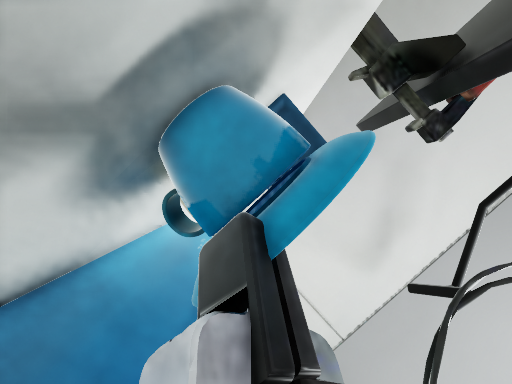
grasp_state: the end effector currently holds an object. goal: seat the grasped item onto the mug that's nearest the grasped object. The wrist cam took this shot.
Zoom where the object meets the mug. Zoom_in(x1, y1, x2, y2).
zoom_in(150, 90, 350, 290)
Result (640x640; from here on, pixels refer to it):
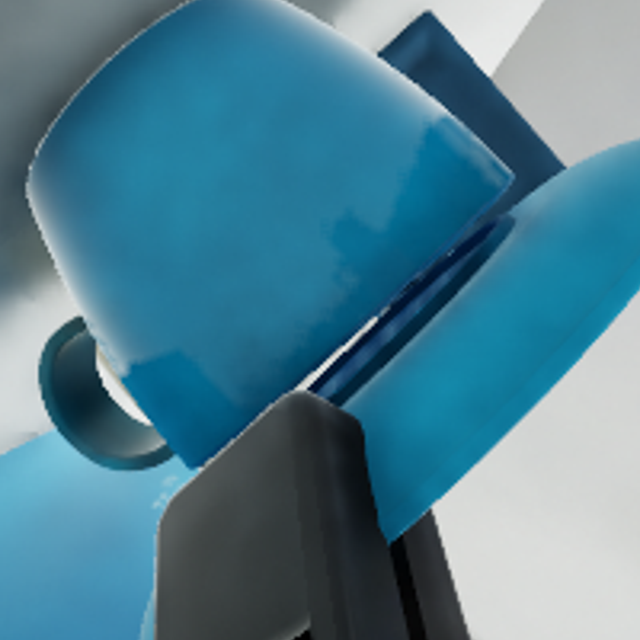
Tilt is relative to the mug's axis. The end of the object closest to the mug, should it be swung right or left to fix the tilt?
It should be swung right.
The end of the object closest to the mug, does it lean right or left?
It leans left.
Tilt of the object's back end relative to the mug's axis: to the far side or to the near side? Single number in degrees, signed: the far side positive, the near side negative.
-1
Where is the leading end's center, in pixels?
(362, 345)
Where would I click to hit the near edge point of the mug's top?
(361, 330)
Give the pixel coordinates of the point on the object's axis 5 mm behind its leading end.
(387, 371)
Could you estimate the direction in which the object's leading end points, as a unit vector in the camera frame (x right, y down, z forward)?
[-0.69, -0.72, -0.02]
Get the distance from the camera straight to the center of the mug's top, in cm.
10.6 cm
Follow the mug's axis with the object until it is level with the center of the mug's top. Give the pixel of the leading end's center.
(346, 328)
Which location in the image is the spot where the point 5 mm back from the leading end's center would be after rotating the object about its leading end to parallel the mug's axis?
(386, 372)
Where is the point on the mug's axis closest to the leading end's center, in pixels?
(367, 340)
